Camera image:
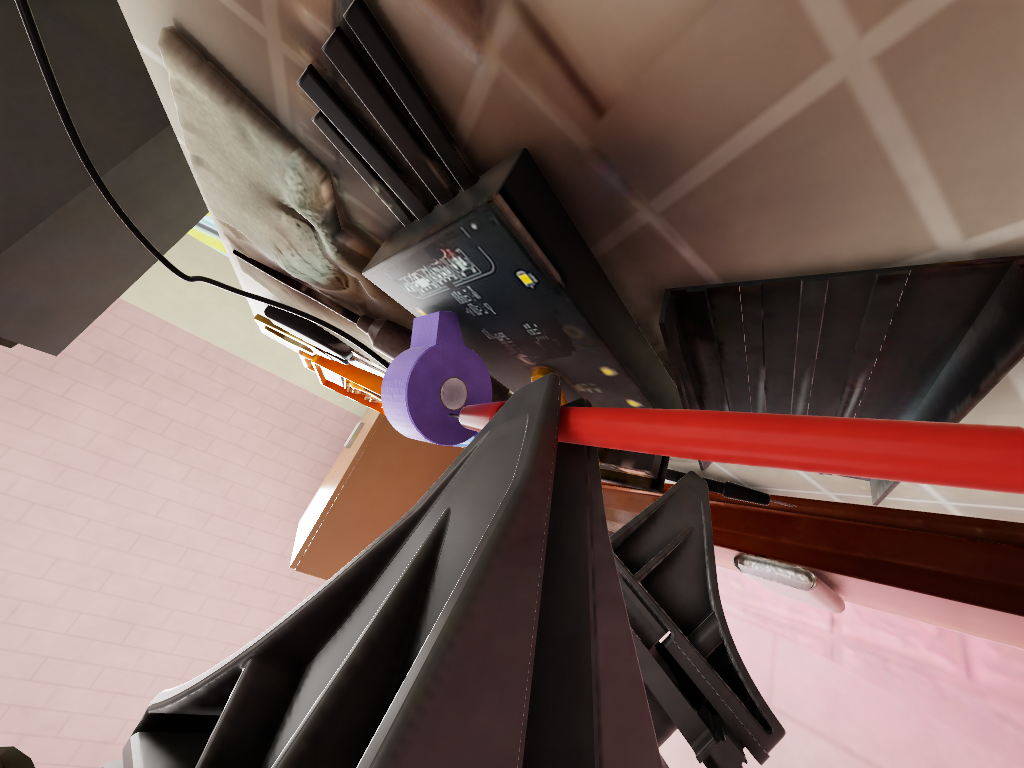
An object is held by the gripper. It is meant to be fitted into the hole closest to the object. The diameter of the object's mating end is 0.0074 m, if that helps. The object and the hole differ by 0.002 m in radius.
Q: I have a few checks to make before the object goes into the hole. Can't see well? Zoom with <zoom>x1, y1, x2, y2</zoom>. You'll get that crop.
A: <zoom>400, 350, 530, 480</zoom>
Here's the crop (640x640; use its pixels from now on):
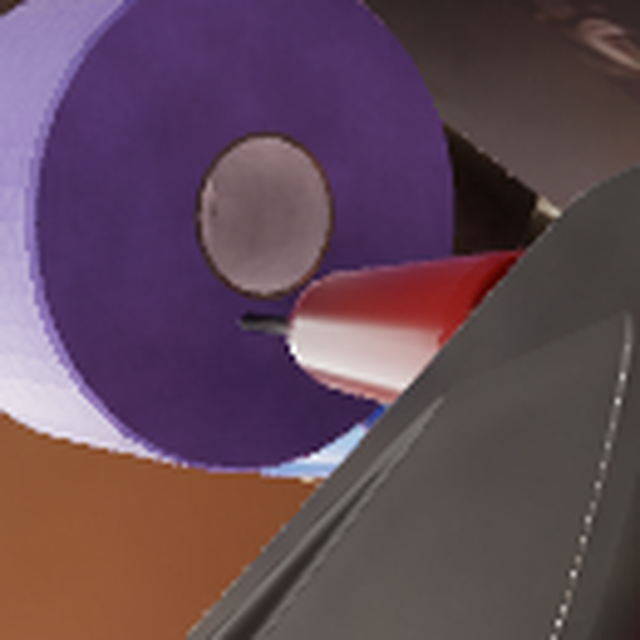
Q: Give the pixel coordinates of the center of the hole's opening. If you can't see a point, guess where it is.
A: [266, 215]
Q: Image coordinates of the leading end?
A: [239, 321]
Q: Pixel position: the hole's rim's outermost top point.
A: [273, 138]
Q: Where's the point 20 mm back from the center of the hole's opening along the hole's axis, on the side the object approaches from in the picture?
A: [448, 221]
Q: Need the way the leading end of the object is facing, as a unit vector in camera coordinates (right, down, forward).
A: [-0.60, 0.04, 0.80]
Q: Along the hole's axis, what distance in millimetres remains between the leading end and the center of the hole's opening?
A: 1.8 mm
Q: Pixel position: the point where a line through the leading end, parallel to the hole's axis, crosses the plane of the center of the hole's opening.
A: [225, 319]
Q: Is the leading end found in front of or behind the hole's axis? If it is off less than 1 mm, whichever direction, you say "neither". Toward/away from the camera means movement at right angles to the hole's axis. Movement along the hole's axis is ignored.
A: in front
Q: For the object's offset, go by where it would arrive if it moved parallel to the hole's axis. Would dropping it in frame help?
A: No
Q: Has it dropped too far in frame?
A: Yes
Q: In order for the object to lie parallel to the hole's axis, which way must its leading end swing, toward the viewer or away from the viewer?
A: toward
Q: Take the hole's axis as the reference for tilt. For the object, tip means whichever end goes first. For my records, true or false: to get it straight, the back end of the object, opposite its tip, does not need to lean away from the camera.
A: False
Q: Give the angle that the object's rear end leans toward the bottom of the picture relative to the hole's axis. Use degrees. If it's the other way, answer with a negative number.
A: -1
